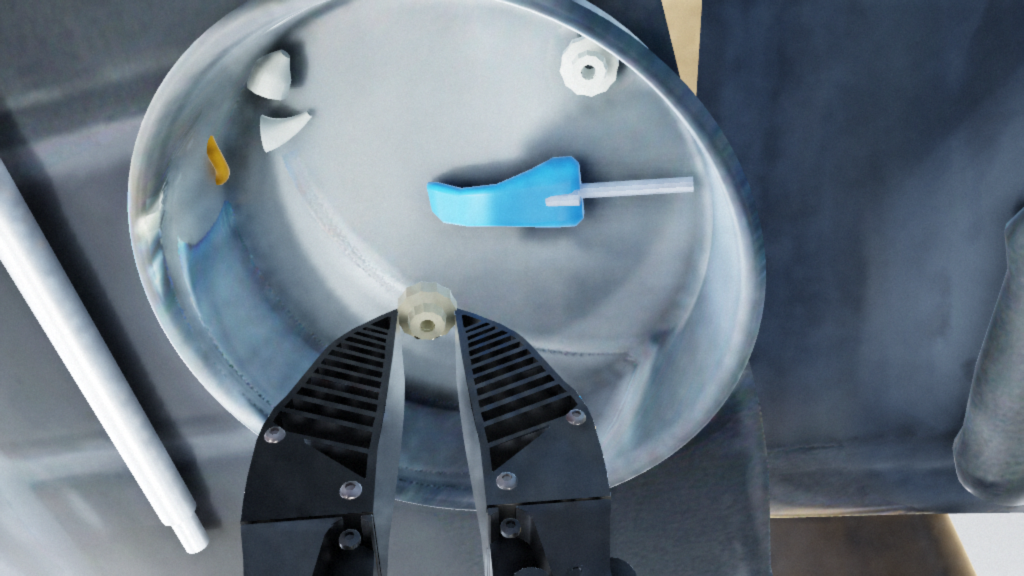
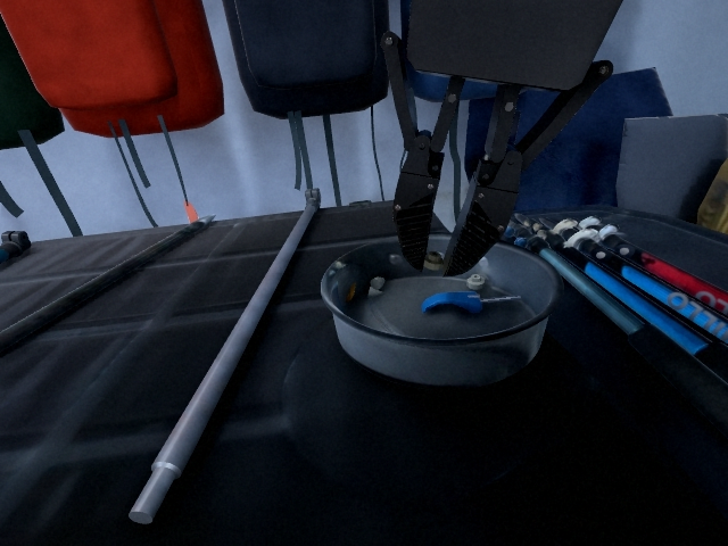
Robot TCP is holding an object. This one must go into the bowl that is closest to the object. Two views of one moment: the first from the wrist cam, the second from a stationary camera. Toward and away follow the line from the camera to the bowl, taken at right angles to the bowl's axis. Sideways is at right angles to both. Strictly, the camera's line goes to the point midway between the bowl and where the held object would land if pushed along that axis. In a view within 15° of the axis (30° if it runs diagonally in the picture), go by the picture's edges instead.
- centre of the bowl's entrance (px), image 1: (435,296)
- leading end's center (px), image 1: (426,304)
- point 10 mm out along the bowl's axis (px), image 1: (426,319)
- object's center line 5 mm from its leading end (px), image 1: (427,316)
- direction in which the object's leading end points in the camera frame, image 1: [-0.11, -0.56, 0.82]
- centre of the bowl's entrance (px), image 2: (433,272)
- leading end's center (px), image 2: (431,265)
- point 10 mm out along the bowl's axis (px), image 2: (433,259)
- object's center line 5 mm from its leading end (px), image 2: (433,259)
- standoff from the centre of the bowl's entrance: 5.1 mm
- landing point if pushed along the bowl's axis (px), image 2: (431,271)
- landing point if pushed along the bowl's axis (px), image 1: (431,292)
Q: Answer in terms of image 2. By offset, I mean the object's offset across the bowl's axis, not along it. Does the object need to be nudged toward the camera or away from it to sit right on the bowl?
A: Toward it
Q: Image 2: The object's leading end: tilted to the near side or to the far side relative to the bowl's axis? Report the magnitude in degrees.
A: far side, 2°
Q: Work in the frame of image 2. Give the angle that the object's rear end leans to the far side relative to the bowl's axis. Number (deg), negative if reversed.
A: -2
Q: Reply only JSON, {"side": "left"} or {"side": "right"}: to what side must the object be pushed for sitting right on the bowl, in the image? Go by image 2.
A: {"side": "right"}
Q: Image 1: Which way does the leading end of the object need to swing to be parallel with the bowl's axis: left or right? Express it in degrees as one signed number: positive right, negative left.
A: +13
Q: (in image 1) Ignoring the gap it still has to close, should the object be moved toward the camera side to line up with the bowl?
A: No
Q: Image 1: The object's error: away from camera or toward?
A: Toward the camera.
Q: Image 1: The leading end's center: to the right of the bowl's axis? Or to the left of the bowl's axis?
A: left
